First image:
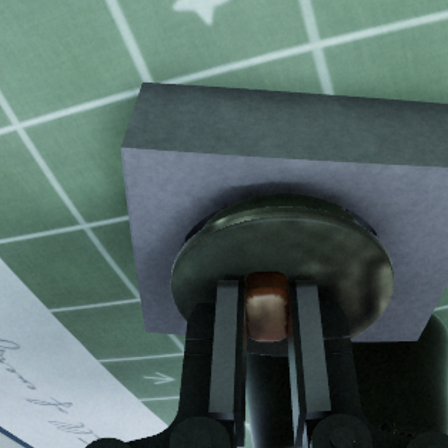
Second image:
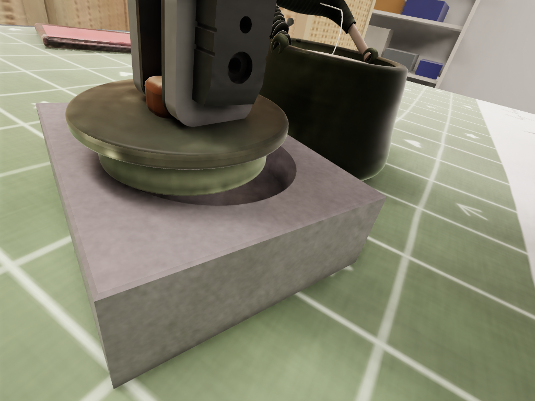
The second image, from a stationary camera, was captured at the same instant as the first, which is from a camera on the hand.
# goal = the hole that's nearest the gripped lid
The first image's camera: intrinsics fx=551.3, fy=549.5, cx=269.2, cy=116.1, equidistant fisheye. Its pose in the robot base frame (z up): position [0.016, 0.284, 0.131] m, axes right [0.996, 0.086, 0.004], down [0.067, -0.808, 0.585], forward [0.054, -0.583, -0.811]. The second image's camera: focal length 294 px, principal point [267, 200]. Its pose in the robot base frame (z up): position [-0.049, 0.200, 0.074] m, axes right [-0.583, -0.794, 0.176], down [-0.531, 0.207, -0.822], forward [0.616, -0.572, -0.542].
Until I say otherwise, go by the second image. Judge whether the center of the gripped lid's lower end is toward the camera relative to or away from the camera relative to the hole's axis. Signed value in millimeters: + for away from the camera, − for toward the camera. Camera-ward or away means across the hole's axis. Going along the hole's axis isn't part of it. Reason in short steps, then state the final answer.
The second image: leading end at [188, 151], hole at [207, 152]
The first image: leading end at [281, 258], hole at [281, 269]
Let g be the gap along the axis, d the offset away from the second image's camera, and s the offset to the right in the second image
s ≈ -6.2 mm
In the second image it looks -0.1 mm out along the axis: 0.9 g + 0.43 d + 0.01 s = -0.1
In the first image it looks 0.1 mm across the axis (right is positive): 0.84 d - 0.55 s = 0.1
Solving: g = 1.8 mm, d = -3.9 mm
Final answer: -3.9

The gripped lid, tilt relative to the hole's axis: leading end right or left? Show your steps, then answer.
Leading end at [188, 151]
10 mm back along its center line: [187, 120]
If it were straight, that would be at [189, 120]
The difference has a component of 1.8 px left
At about 3.53 px/mm, that's 1.8 / 3.53 = 0.5 mm
Its tail end leans asin(0.5 / 10) = 3° that way, so its leading end points right
Final answer: right

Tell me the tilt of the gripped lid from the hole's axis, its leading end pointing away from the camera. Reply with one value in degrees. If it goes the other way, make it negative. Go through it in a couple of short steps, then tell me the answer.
If it were straight, the gripped lid would be seen about 65° from end-on
It's seen about 63° from end-on
Its tail end leans 65 - 63 = 2° toward the camera, so its leading end points away from the camera
Final answer: 2
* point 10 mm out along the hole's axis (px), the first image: [282, 296]
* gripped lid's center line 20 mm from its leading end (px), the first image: [283, 314]
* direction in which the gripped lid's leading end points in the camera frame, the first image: [0.00, -0.54, 0.84]
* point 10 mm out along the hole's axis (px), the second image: [209, 123]
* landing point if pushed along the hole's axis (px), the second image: [187, 156]
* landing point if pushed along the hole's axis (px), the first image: [281, 253]

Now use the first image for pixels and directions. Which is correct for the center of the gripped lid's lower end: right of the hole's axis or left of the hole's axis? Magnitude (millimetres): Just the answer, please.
right, 0.1 mm

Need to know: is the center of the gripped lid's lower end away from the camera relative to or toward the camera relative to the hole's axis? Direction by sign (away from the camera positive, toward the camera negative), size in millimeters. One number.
-7.3

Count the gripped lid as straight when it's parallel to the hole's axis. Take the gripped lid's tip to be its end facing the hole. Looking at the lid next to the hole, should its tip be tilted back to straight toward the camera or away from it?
Its tip should be tilted back toward the camera.
